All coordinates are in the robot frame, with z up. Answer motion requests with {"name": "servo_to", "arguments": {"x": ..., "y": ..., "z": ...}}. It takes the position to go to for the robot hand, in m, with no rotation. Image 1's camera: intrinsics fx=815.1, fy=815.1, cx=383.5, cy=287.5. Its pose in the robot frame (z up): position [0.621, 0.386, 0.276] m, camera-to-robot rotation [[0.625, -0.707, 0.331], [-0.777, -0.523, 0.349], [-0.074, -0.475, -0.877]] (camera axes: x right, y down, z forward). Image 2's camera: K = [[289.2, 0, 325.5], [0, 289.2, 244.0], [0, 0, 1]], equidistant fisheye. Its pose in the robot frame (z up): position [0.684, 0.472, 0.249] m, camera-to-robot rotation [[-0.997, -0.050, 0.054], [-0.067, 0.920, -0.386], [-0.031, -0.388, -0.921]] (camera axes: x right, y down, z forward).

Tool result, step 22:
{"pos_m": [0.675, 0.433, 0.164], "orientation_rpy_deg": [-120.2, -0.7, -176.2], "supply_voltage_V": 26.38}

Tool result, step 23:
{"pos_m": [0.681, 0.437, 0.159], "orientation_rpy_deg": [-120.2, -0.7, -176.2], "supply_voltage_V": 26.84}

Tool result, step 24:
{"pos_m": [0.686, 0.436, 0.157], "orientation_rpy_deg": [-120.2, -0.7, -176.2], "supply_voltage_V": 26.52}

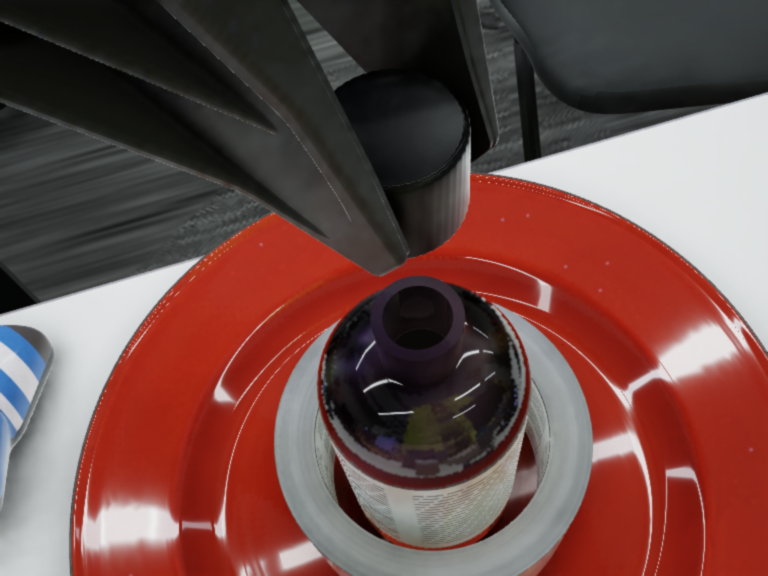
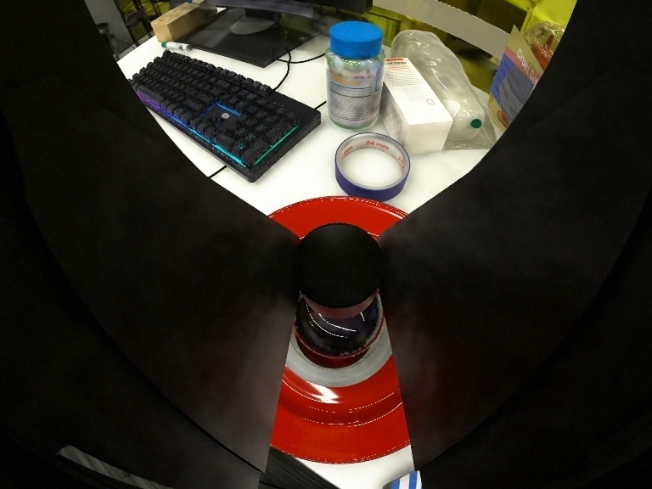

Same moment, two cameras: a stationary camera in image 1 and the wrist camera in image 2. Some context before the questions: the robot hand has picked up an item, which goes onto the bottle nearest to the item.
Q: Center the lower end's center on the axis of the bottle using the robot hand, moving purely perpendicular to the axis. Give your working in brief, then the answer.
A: Now at [0.686, 0.436, 0.157]
Move by [0.000, -0.003, 0.000]
x: 0.686 + 0.000 = 0.686
y: 0.436 - 0.003 = 0.433
z: 0.157 + 0.000 = 0.157
Final answer: {"name": "servo_to", "arguments": {"x": 0.686, "y": 0.433, "z": 0.157}}

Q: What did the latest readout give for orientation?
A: [-120.2, -0.7, -176.2]

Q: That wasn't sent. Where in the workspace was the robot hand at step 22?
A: [0.675, 0.433, 0.164]
